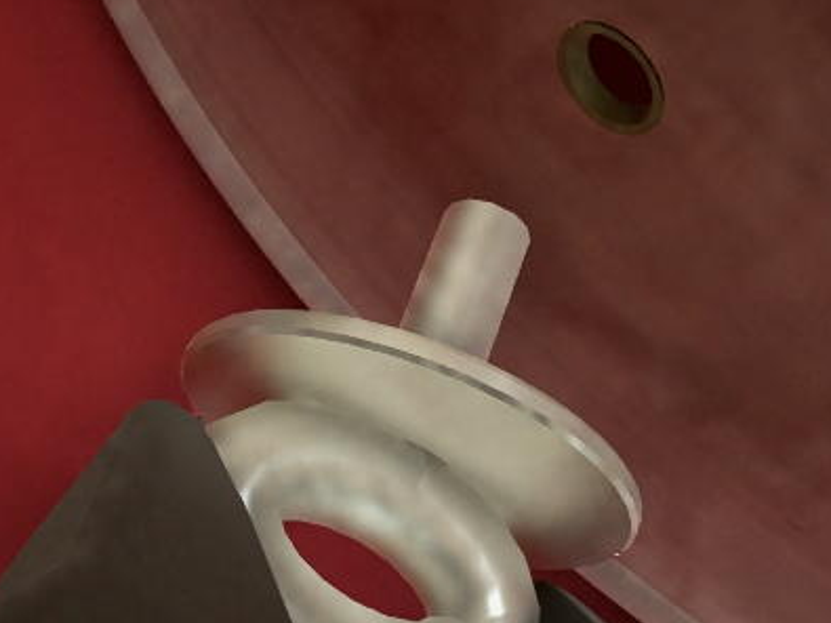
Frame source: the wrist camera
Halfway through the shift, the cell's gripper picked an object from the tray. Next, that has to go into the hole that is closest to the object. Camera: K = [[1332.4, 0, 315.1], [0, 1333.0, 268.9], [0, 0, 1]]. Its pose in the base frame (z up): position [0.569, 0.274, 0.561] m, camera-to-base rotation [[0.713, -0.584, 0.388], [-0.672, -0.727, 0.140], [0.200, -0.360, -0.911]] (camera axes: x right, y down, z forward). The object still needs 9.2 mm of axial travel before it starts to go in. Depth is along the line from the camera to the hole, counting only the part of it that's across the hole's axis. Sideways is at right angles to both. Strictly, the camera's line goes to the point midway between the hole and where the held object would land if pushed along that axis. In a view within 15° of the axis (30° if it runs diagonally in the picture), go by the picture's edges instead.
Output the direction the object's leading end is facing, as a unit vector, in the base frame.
[0.91, 0.41, -0.05]

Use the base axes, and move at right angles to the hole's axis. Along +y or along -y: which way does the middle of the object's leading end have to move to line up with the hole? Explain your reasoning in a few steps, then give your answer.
Move toward the bottom of the picture ≈ -2.0 mm, along [0.00, -0.99, -0.10]
Move to the far side ≈ -6.4 mm, along [0.00, 0.10, -0.99]
y: -2.0 × -0.99 + -6.4 × 0.1 = 1.3 mm
Answer: +y

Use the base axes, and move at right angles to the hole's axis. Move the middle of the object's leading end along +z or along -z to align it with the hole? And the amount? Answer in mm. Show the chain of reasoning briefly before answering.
Move toward the bottom of the picture ≈ -2.0 mm, along [0.00, -0.99, -0.10]
Move to the far side ≈ -6.4 mm, along [0.00, 0.10, -0.99]
z: -2.0 × -0.1 + -6.4 × -0.99 = 6.5 mm
Answer: 6.5 mm +z

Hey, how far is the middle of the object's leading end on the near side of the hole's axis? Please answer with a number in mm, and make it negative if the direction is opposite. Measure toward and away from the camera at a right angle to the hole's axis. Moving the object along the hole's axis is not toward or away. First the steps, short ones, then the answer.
Leading end at (486, 226), hole at (606, 81)
Gap along the axis ≈ 9.2 mm
Pushed straight in, it lands at (581, 145)
Its miss has a component of 61.5 px to the far side
Scale that way ≈ 9.56 px/mm
Offset = 61.5 / 9.56 = 6.4 mm
Answer: -6.4

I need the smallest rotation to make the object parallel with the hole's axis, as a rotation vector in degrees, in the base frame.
[0, -3, -25]

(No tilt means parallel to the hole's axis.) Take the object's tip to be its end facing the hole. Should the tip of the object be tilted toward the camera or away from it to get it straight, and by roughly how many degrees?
Toward the camera, 6°

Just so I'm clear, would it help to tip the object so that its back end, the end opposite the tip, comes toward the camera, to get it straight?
No

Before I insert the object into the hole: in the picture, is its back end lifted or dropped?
Dropped
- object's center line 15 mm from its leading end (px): (407, 436)
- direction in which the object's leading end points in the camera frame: [0.36, -0.81, 0.45]
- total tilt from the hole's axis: 25 degrees
